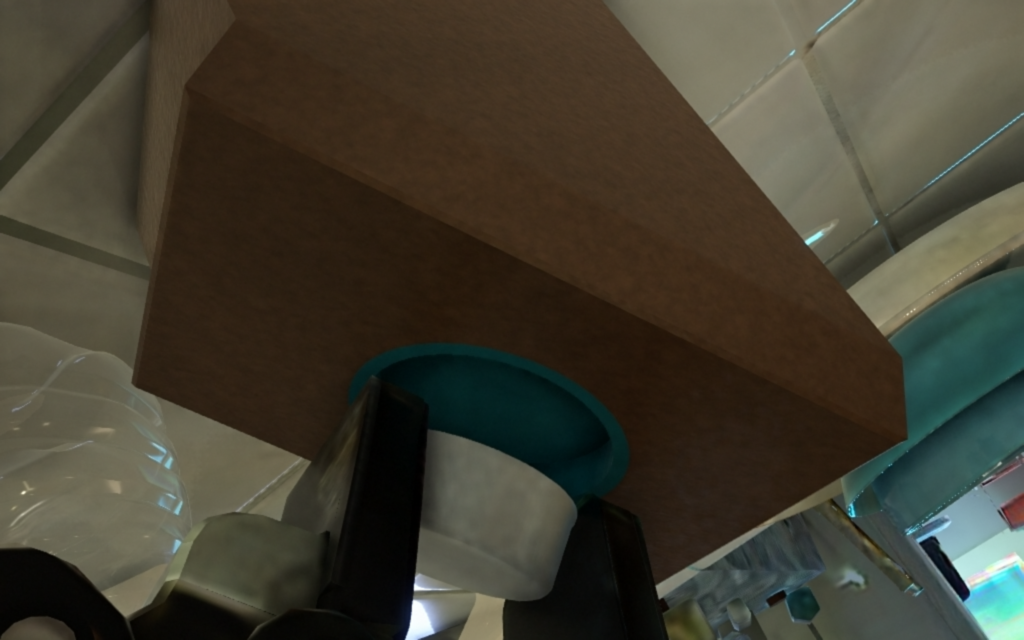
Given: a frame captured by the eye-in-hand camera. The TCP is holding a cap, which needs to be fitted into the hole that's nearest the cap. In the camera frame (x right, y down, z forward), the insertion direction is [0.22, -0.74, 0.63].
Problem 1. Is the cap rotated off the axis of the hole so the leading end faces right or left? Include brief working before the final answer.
Leading end at (471, 479)
10 mm back along its center line: (443, 554)
If it were straight, that would be at (451, 550)
The difference has a component of 6.0 px left
At about 8.34 px/mm, that's 6.0 / 8.34 = 0.7 mm
Its rear end leans asin(0.7 / 10) = 4° that way, so its leading end points right
=> right
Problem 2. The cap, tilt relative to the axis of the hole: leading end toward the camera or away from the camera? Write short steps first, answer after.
If it were straight, the cap would be seen about 61° from end-on
It's seen about 72° from end-on
Its rear end leans 72 - 61 = 11° away from the camera, so its leading end points toward the camera
=> toward
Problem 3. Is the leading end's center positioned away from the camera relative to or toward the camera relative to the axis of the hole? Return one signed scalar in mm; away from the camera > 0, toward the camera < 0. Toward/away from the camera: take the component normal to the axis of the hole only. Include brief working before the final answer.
Leading end at (471, 479), hole at (486, 435)
Gap along the axis ≈ 4.9 mm
Pushed straight in, it lands at (481, 446)
Its miss has a component of 12.3 px away from the camera
Scale that way ≈ 4.12 px/mm
Offset = 12.3 / 4.12 = 3.0 mm
=> 3.0
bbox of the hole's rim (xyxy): [363, 354, 613, 502]
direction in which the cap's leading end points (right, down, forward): [0.32, -0.82, 0.47]
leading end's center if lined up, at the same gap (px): (476, 467)
